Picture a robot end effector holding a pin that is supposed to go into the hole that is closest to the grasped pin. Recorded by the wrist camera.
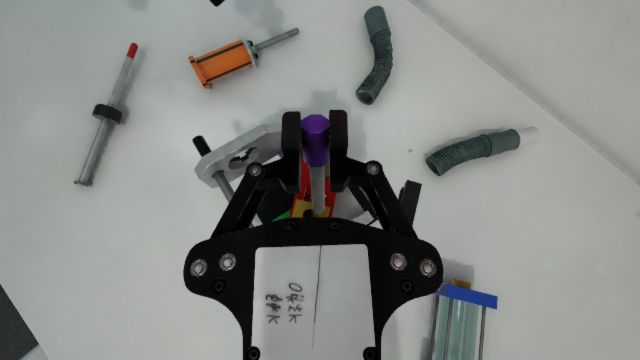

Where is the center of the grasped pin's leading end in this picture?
(318, 211)

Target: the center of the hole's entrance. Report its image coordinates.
(310, 215)

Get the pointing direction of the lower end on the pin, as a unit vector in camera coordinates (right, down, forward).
[0.02, 0.62, 0.79]

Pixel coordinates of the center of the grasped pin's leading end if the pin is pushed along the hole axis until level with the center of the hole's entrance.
(318, 212)

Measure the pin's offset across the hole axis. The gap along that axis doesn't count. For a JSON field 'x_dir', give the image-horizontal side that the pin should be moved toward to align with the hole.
left

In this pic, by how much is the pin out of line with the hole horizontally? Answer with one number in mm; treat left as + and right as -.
-6 mm

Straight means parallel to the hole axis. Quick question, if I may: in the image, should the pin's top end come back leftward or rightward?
It should come back 3° rightward.

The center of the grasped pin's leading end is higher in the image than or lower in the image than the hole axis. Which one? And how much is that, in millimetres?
2 mm higher

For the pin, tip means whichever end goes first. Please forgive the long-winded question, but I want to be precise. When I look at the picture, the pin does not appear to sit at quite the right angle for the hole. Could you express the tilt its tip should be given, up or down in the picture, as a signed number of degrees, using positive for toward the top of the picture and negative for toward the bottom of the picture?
+22°
